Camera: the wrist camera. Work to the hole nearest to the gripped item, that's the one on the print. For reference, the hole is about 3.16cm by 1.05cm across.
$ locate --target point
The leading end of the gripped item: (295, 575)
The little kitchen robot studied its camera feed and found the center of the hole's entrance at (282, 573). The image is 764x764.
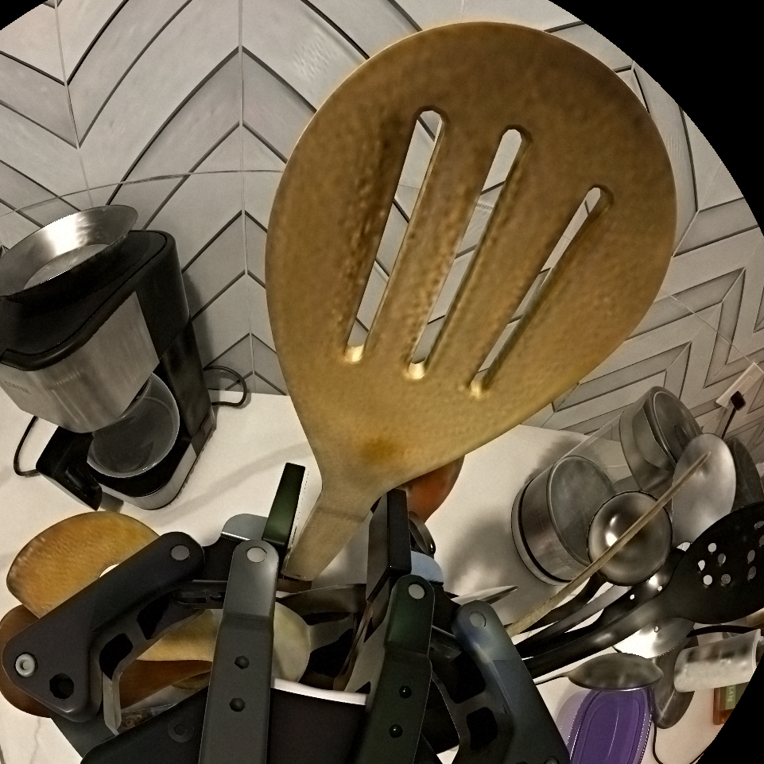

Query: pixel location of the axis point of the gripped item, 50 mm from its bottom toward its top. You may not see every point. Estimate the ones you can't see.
(302, 563)
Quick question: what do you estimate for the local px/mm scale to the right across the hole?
1.1
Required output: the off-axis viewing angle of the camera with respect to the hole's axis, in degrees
10°
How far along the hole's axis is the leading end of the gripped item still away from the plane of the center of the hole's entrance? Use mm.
Can't tell exactly from nearly end-on: probably 10 to 43 mm. A look from the side would help.
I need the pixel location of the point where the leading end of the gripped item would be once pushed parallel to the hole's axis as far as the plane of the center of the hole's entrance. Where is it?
(294, 580)
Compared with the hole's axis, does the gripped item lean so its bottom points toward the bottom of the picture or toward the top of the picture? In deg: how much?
up, 1°
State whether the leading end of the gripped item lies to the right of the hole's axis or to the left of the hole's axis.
right
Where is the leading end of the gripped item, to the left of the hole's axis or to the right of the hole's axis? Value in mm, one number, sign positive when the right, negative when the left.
11
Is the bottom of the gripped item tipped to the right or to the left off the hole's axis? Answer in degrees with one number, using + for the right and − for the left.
-3
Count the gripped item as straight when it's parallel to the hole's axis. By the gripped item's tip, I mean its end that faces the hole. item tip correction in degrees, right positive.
3
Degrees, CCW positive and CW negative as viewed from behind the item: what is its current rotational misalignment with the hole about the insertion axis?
-5°
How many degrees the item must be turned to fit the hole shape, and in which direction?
5° counterclockwise
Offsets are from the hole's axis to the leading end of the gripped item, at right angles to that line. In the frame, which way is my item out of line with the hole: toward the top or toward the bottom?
bottom
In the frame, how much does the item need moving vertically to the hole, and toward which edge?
7 mm, toward the top edge
